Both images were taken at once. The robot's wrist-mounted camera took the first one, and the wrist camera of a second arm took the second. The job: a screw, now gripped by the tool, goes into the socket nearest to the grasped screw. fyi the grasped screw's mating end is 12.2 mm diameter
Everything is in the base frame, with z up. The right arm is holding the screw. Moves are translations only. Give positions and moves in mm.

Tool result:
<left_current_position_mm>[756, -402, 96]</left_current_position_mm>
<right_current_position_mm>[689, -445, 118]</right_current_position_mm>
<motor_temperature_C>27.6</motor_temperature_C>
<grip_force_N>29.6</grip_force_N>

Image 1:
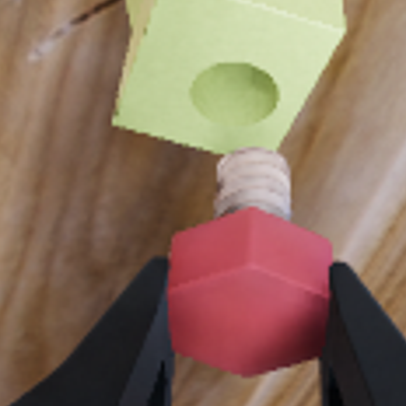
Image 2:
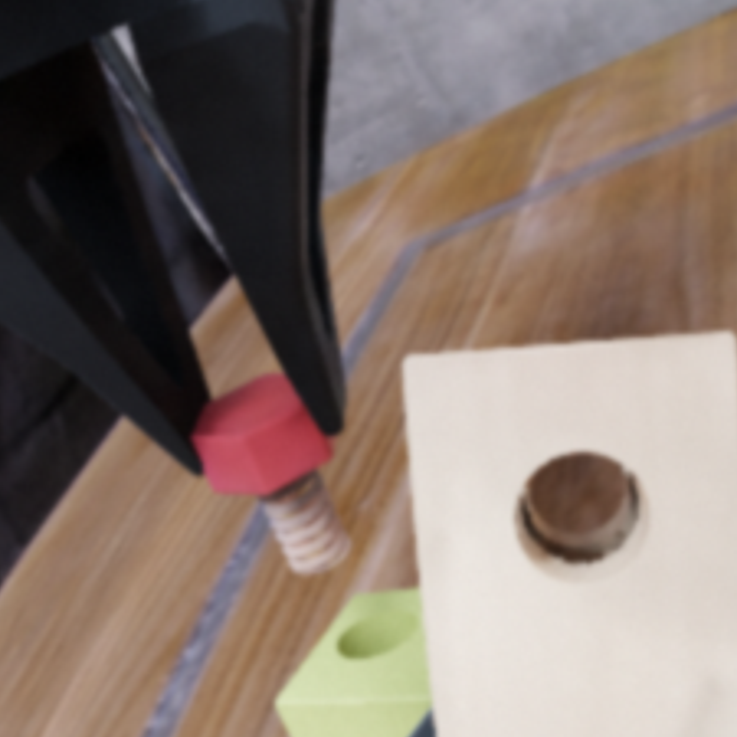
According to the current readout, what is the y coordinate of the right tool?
-445
